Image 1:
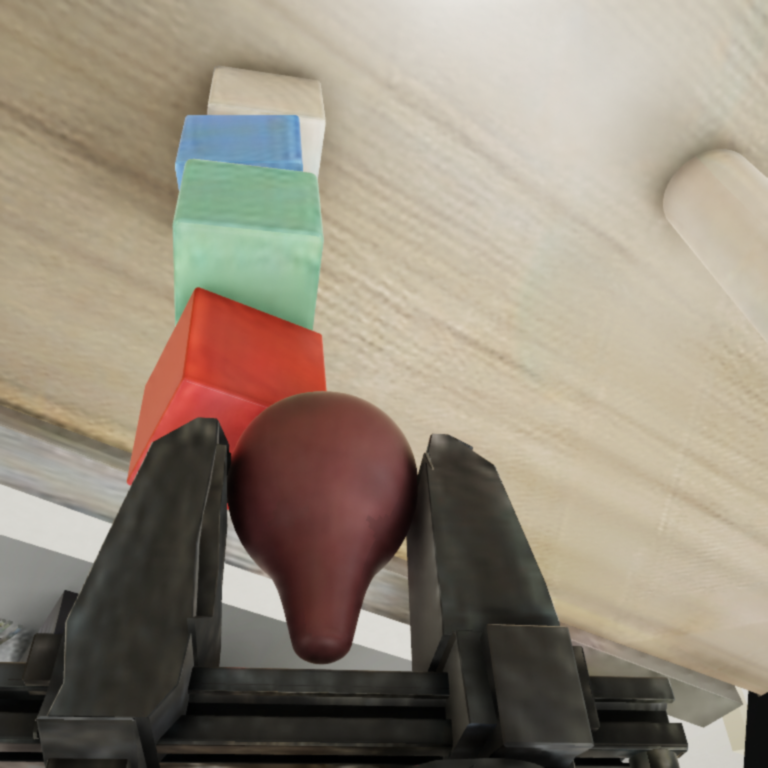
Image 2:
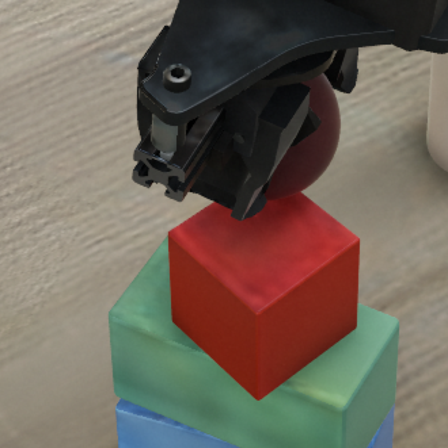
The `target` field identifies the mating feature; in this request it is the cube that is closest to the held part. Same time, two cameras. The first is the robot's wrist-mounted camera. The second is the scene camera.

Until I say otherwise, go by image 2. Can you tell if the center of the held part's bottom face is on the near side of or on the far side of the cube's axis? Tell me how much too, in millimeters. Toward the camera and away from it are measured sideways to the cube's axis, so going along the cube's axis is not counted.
far side, 19.0 mm
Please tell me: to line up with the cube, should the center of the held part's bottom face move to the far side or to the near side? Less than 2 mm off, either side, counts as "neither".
near side
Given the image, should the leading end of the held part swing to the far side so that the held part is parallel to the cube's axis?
no
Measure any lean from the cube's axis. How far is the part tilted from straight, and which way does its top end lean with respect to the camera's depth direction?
3 degrees, top end toward the camera
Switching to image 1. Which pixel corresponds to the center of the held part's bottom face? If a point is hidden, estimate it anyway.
[323, 448]
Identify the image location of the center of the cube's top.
[227, 455]
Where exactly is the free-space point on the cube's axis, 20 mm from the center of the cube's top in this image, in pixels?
[222, 539]
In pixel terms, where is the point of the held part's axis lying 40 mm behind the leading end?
[322, 651]
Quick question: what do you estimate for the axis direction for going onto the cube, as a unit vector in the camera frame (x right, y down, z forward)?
[-0.11, -0.64, 0.76]
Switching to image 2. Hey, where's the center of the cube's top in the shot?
[262, 236]
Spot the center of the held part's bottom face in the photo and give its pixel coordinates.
[263, 150]
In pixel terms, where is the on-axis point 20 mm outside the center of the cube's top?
[261, 172]
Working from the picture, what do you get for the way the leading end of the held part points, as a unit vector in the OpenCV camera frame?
[0.02, 0.61, 0.79]
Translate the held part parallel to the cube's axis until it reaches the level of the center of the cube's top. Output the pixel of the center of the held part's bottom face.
[263, 169]
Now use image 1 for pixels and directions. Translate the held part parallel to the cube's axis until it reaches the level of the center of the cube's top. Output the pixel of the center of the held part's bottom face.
[321, 425]
